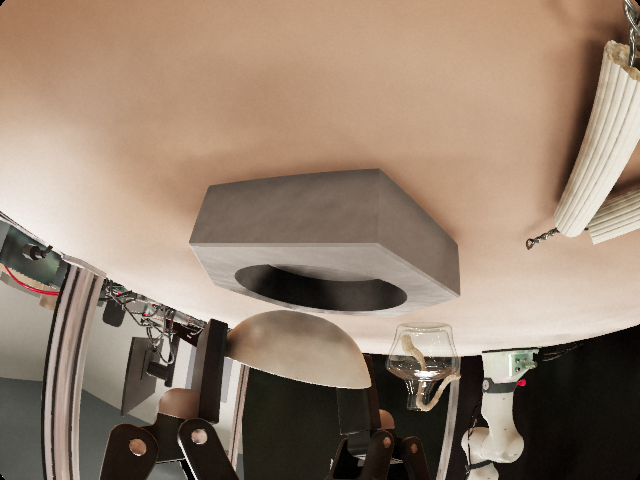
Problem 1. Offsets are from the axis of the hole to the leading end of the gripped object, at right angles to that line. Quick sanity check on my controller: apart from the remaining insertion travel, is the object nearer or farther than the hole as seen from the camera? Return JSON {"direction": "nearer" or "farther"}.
{"direction": "farther"}

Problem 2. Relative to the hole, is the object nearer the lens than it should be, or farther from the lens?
Farther

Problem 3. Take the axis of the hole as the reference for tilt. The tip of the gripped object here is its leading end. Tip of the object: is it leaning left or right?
Right.

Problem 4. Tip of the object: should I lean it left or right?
Left.

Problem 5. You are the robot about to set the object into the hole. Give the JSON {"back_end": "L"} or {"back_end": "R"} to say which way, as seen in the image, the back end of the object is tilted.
{"back_end": "L"}

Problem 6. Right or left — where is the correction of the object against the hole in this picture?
Right

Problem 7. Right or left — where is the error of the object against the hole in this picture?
Left
